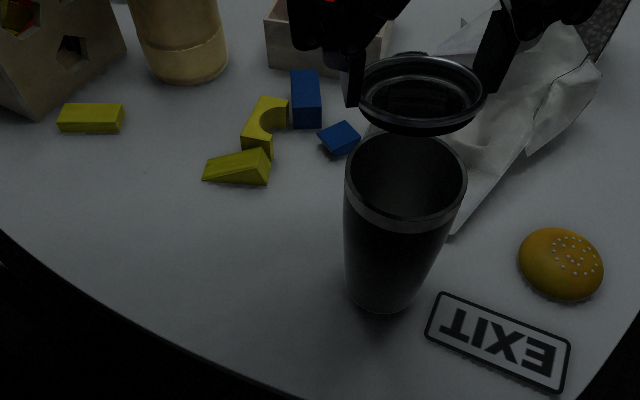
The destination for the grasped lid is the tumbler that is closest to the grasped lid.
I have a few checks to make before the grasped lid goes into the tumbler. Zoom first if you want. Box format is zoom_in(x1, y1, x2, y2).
zoom_in(290, 0, 590, 300)
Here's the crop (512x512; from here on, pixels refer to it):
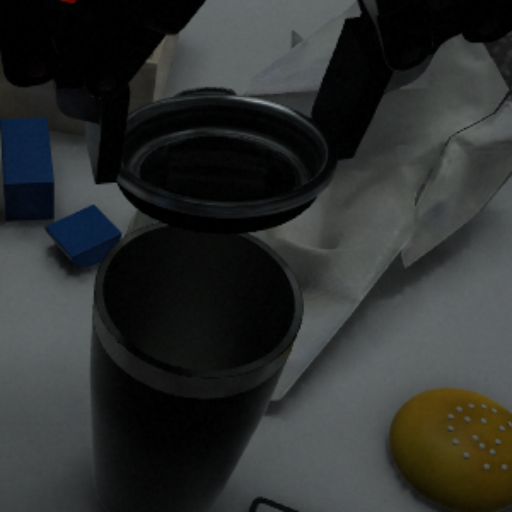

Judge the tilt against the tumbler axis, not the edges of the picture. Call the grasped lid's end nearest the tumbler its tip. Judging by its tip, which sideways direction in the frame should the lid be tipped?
Left

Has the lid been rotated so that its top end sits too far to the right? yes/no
no

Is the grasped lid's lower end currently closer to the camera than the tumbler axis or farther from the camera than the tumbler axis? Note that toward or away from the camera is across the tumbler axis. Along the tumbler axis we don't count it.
farther

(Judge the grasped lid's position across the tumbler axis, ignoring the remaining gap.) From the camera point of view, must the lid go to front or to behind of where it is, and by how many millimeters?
To front, 18 mm

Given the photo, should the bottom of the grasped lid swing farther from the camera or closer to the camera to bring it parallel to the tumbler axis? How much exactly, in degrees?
farther, 9.8°
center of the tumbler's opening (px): [198, 292]
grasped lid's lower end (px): [215, 178]
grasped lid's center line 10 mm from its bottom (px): [219, 150]
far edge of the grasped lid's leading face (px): [228, 130]
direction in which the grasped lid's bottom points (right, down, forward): [0.04, 0.74, 0.67]
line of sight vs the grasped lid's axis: 59.3°
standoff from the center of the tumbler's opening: 35 mm
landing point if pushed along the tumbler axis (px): [199, 253]
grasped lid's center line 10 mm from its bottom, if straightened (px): [221, 153]
